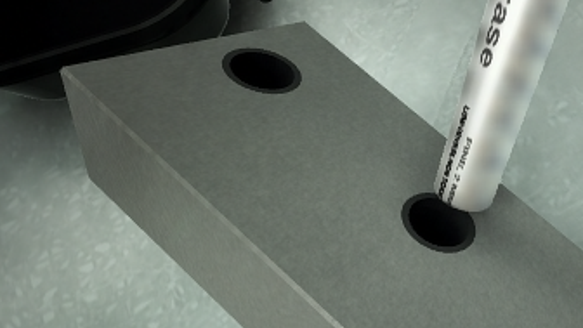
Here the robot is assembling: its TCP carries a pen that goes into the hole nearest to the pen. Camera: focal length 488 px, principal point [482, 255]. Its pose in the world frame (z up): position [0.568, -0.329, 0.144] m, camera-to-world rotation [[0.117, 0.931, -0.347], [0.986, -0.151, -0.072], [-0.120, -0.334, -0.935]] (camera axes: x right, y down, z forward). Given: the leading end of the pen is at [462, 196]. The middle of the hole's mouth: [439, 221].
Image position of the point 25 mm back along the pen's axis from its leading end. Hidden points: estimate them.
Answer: [512, 47]

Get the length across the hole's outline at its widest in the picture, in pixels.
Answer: 64 px

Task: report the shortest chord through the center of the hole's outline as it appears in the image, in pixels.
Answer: 44 px

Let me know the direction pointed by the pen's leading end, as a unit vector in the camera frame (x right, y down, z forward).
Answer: [-0.30, 0.76, 0.57]

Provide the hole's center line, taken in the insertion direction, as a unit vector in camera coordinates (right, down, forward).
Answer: [-0.38, 0.59, 0.71]

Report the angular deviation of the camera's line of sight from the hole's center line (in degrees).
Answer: 46°

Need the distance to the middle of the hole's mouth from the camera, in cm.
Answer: 8.3 cm

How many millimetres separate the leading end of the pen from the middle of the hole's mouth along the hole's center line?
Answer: 4.4 mm

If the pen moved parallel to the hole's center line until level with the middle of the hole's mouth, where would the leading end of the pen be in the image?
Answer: [453, 213]

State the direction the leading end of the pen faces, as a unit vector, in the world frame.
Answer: [0.48, -0.46, -0.75]

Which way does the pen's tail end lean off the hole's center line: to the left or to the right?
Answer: left

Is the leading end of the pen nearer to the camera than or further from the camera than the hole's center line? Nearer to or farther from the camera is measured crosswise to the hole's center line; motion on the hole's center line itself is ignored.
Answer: further

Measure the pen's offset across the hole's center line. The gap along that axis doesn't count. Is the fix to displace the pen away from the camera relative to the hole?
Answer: No

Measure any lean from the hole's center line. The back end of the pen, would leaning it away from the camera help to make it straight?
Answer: No

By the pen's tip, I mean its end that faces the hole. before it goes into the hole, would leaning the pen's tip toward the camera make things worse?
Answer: yes

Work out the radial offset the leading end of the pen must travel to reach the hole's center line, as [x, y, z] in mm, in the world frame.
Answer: [2.0, -2.2, 2.0]
